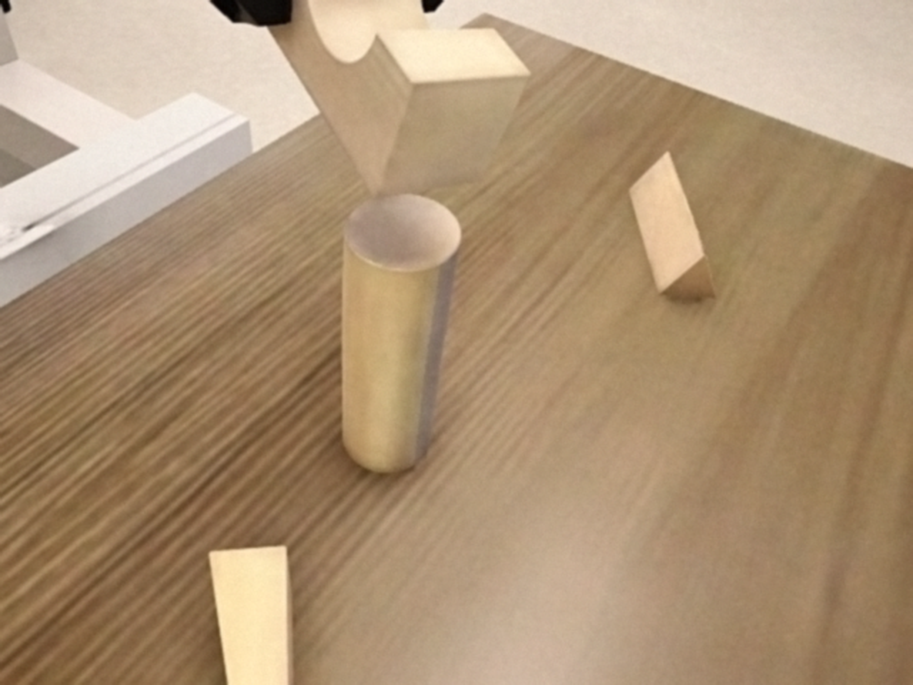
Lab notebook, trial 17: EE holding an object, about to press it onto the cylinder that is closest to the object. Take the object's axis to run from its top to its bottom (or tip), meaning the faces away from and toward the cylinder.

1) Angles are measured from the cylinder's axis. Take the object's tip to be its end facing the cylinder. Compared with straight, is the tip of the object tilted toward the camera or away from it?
The tip is tilted 6° away from the camera.

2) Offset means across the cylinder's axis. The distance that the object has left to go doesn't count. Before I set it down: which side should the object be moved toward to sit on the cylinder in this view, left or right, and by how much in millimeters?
Right, 9.7 millimeters

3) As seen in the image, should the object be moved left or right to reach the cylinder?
Right

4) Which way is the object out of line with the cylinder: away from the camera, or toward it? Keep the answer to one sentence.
It is out of line away from the camera.

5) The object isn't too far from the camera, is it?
Yes, it is.

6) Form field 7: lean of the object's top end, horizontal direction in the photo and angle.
Right, 12°
